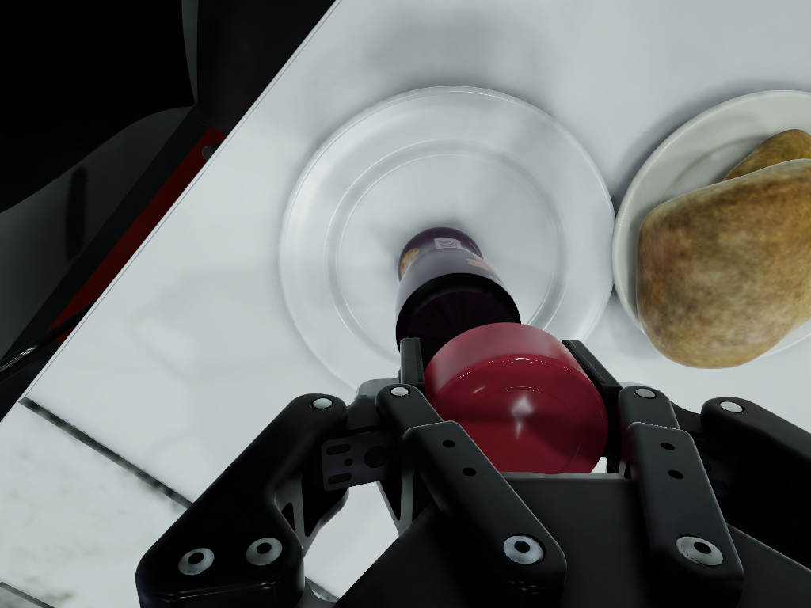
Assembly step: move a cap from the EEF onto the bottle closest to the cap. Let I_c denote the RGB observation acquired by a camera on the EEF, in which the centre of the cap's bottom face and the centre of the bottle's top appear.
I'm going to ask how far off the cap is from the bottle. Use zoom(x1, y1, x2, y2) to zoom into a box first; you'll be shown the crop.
zoom(360, 270, 660, 570)
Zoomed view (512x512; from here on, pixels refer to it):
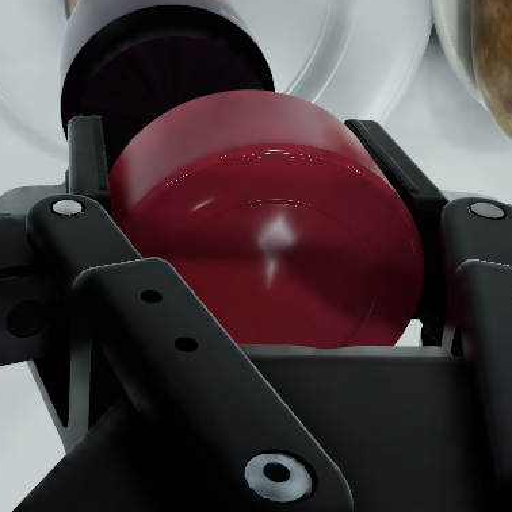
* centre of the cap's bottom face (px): [238, 216]
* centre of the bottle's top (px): [173, 128]
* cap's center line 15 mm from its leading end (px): [255, 265]
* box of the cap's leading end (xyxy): [99, 88, 378, 330]
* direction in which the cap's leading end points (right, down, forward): [0.00, -0.36, 0.93]
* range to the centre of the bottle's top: 18.3 cm
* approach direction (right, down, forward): [-0.01, -0.34, 0.94]
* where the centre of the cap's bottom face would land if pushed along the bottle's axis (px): [208, 136]
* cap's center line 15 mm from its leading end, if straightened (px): [255, 264]
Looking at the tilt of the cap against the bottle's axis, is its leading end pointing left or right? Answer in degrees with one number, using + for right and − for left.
0.6
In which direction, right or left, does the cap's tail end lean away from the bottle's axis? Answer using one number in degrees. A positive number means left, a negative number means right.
0.6
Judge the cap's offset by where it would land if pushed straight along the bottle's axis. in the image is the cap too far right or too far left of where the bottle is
too far right
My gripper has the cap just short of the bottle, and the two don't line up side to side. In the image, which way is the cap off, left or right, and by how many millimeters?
Right, 6.7 mm
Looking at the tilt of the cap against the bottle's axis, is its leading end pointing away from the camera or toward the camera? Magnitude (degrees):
1.2° toward
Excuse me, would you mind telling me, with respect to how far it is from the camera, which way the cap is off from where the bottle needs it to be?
Too far from the camera
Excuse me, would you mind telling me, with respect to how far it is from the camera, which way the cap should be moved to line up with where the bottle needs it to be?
Nearer the camera
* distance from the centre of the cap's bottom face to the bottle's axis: 7.9 mm
